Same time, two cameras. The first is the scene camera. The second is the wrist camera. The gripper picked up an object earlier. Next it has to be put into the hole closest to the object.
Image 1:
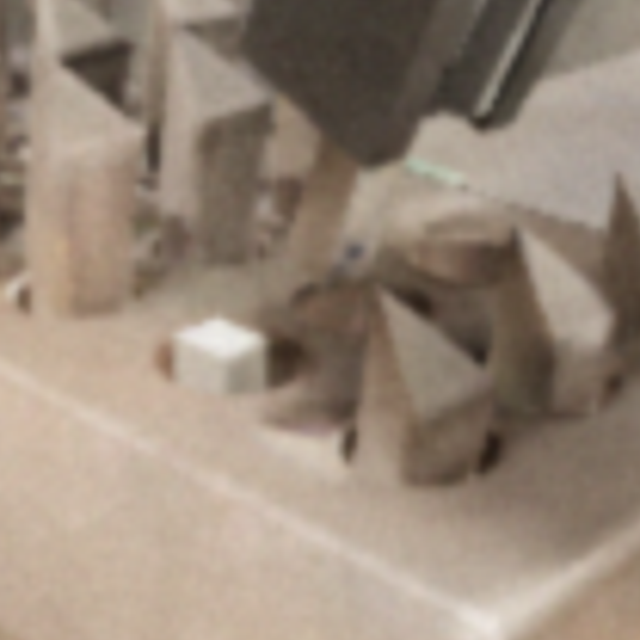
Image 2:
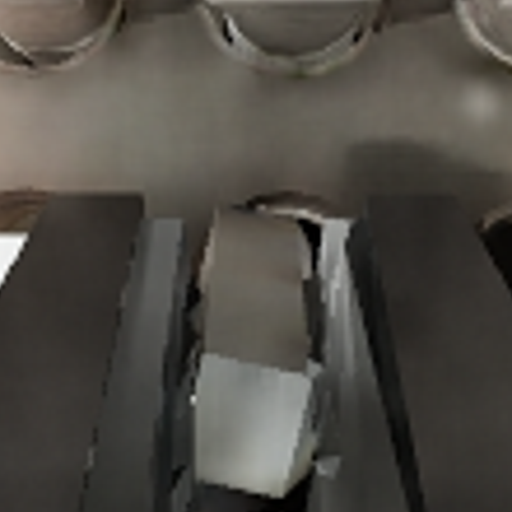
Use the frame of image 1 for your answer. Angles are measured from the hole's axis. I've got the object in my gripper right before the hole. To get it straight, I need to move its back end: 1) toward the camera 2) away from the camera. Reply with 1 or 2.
2

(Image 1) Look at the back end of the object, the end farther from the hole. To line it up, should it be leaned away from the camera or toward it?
Away

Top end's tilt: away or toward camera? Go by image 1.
toward

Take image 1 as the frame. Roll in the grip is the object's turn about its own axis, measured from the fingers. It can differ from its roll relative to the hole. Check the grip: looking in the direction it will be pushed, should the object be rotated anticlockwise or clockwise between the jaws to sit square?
It should be rotated anticlockwise between the jaws.

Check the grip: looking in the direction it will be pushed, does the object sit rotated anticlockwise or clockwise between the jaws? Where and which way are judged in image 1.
It sits rotated clockwise between the jaws.

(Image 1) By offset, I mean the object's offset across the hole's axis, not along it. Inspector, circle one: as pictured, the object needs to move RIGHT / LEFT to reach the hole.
Right

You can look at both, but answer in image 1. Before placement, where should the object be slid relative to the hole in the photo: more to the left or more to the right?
It should be slid more to the right.

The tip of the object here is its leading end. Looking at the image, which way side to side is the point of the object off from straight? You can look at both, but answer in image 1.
Left

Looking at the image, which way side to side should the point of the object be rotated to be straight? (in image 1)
Right

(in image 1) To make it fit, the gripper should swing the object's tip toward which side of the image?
Right
